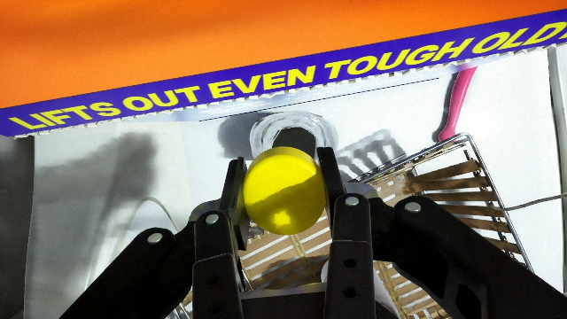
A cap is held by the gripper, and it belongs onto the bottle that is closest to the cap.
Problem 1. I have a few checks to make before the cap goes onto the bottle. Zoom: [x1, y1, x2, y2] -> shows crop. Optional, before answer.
[200, 90, 370, 260]
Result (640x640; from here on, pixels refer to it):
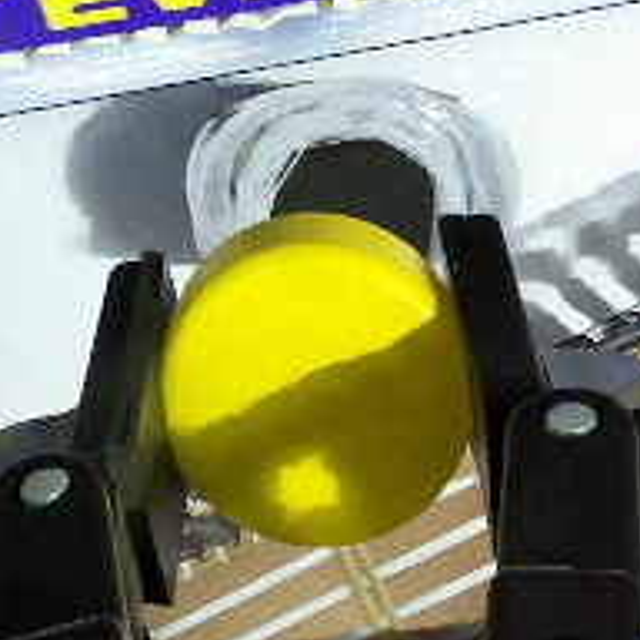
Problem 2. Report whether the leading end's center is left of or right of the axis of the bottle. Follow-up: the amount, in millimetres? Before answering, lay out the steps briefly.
Leading end at (318, 357), bottle at (356, 231)
Gap along the axis ≈ 29.0 mm
Pushed straight on, it lands at (325, 320)
Its miss has a component of 30.1 px left
Scale that way ≈ 7.11 px/mm
Offset = 30.1 / 7.11 = 4.2 mm
Final answer: 4.2 mm left
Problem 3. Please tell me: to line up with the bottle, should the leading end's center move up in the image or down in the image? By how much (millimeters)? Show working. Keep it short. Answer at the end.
Leading end at (318, 357), bottle at (356, 231)
Gap along the axis ≈ 29.0 mm
Pushed straight on, it lands at (325, 320)
Its miss has a component of 89.2 px down in the image
Scale that way ≈ 7.1 px/mm
Offset = 89.2 / 7.1 = 12.6 mm
Final answer: 12.6 mm up
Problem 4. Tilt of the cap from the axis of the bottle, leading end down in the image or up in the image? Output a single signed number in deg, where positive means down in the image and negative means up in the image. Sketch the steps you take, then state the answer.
Leading end at (318, 357)
10 mm back along its center line: (315, 384)
If it were straight, that would be at (314, 373)
The difference has a component of 11.2 px down in the image
At about 8.81 px/mm, that's 11.2 / 8.81 = 1.3 mm
Its back end leans asin(1.3 / 10) = 7° that way, so its leading end points up in the image
Final answer: -7
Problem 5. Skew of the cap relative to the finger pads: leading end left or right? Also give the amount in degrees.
1° right
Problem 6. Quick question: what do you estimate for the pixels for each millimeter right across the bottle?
7.1
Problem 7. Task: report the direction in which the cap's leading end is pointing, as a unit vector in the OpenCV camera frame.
[0.03, -0.23, 0.97]
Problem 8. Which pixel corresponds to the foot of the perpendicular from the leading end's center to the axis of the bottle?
(353, 252)
